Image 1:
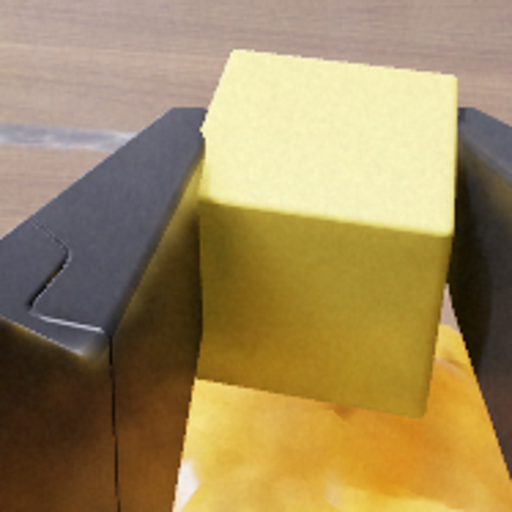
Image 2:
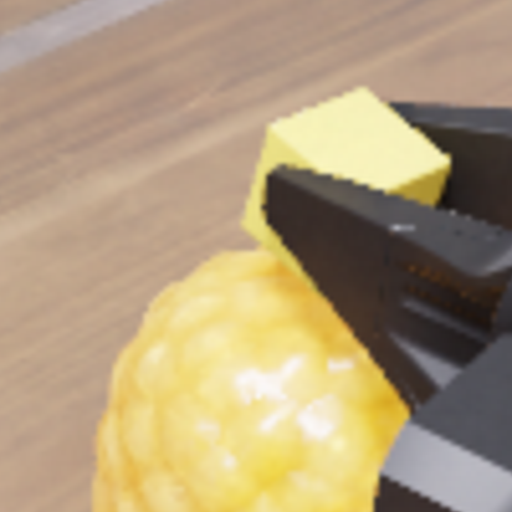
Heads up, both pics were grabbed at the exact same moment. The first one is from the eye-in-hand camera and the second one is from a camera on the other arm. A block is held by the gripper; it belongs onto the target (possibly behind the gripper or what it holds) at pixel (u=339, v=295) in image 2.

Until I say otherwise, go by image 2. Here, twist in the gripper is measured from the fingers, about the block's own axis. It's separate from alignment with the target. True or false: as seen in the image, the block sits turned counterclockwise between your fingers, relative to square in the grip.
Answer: False
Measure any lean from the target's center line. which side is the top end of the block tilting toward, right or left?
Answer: right
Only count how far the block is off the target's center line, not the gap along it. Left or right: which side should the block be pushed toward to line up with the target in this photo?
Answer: right
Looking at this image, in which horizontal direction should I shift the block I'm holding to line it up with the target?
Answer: To the right.
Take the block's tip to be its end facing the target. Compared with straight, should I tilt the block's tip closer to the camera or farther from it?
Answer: Closer to the camera.
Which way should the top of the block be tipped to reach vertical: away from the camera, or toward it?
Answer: away
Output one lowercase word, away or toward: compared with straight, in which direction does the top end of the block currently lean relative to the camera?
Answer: toward
